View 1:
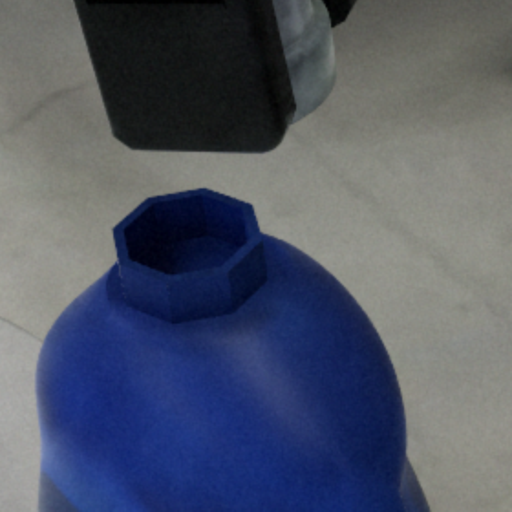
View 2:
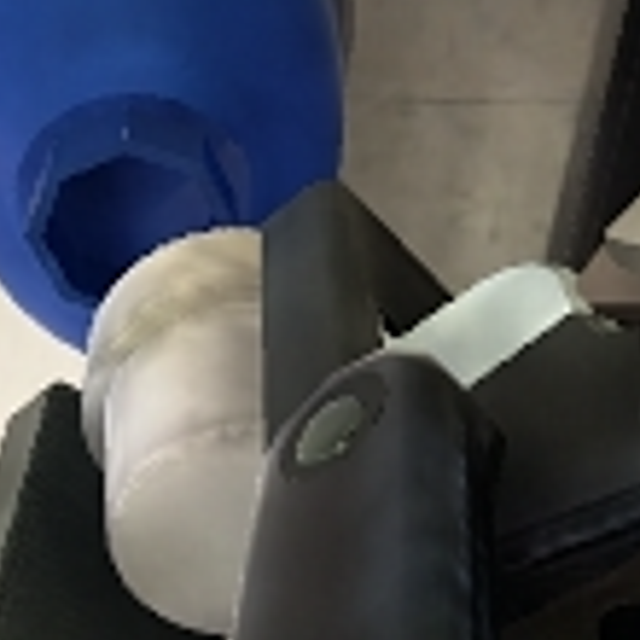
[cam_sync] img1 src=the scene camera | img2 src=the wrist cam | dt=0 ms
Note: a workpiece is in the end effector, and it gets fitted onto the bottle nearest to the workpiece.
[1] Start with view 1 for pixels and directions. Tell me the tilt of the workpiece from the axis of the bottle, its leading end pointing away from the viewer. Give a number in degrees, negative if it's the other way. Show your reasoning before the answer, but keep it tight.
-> If it were straight, the workpiece would be seen about 57° from end-on
It's seen about 57° from end-on
Its rear end leans 57 - 57 = 0°
Answer: 0

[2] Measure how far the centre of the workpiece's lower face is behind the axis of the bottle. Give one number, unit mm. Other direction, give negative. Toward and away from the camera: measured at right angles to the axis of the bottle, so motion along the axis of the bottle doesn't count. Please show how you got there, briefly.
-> View 1: leading end at [236, 87], bottle at [185, 233]
View 2: leading end at [238, 358], bottle at [131, 234]
Let g be the gap along the axis, d the offset away from view 1's camera, and s the offset to the right in view 1
s ≈ 9.0 mm
In view 1 it looks 16.9 mm out along the axis: 0.8 g + 0.6 d - 0.01 s = 16.9
In view 2 it looks 9.5 mm out along the axis: 0.49 g - 0.82 d + 0.29 s = 9.5
Solving: g = 19.0 mm, d = 3.0 mm
Answer: 3.0

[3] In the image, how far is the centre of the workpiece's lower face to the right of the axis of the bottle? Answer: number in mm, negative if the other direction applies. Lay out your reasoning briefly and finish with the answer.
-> Leading end at [236, 87], bottle at [185, 233]
Gap along the axis ≈ 19.1 mm
Pushed straight on, it lands at [254, 209]
Its miss has a component of 71.2 px to the right
Scale that way ≈ 7.88 px/mm
Offset = 71.2 / 7.88 = 9.0 mm
Answer: 9.0
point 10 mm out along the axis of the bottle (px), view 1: [175, 170]
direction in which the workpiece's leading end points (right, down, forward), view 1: [0.21, 0.84, 0.51]
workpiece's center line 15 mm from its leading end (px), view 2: [242, 468]
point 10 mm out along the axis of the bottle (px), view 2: [127, 290]
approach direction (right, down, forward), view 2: [-0.04, -0.55, 0.83]
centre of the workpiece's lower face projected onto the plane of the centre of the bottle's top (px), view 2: [232, 244]

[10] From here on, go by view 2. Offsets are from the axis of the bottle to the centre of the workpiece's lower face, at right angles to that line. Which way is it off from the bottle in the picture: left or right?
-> Right
